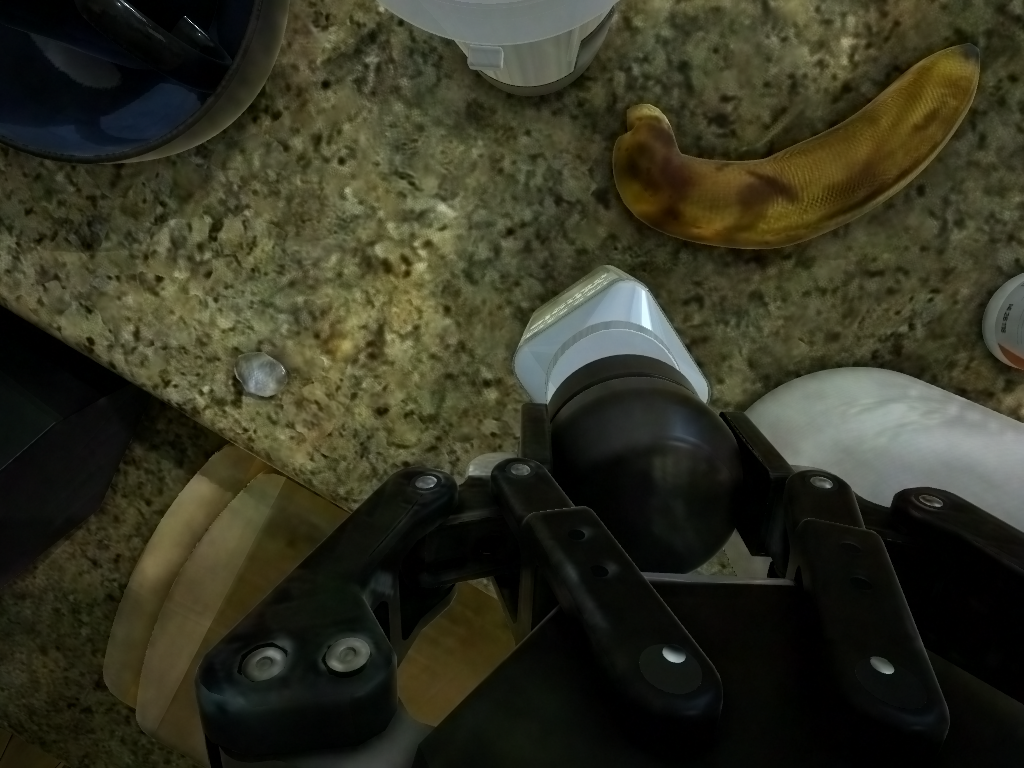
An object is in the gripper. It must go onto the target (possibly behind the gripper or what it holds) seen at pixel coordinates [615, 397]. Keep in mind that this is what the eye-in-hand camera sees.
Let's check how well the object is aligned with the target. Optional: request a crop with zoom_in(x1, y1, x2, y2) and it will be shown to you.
zoom_in(430, 260, 750, 580)
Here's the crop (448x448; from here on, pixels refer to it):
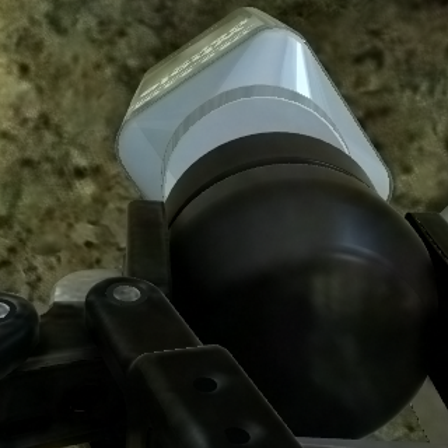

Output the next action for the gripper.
Tilt the object's rear end 14° toward the camera, pivoting on its leading end. Move the object 7.3 mm toward the camera. Then slide it straight on.
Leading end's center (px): (268, 232)
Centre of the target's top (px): (259, 192)
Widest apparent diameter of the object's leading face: 224 px
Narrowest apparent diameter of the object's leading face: 191 px
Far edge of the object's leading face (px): (295, 319)
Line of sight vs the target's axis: 16°
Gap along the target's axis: 6.6 mm
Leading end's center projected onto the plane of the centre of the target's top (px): (266, 223)
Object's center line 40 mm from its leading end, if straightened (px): (290, 305)
